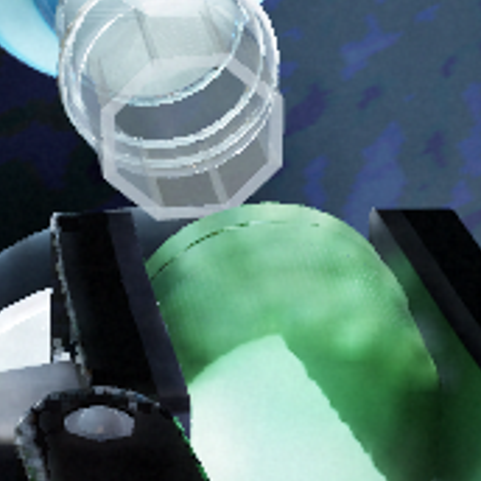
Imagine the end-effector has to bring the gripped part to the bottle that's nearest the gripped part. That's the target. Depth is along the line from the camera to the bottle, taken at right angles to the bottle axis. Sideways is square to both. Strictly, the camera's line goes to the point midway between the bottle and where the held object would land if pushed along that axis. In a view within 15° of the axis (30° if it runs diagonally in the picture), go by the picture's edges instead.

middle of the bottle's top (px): (192,138)
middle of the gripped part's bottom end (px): (258,320)
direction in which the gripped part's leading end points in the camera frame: [-0.01, -0.40, 0.91]
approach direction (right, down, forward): [-0.02, -0.39, 0.92]
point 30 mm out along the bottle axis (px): (245,285)
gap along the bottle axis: 30.6 mm
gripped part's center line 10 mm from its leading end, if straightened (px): (280,382)
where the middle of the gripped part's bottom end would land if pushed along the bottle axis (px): (202,166)

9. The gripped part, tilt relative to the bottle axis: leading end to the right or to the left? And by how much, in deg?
0.6° right

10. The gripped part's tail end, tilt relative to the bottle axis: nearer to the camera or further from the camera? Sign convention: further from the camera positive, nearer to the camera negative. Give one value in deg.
0.9

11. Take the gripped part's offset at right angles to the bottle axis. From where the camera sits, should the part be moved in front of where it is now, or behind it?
in front

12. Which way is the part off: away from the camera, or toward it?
away
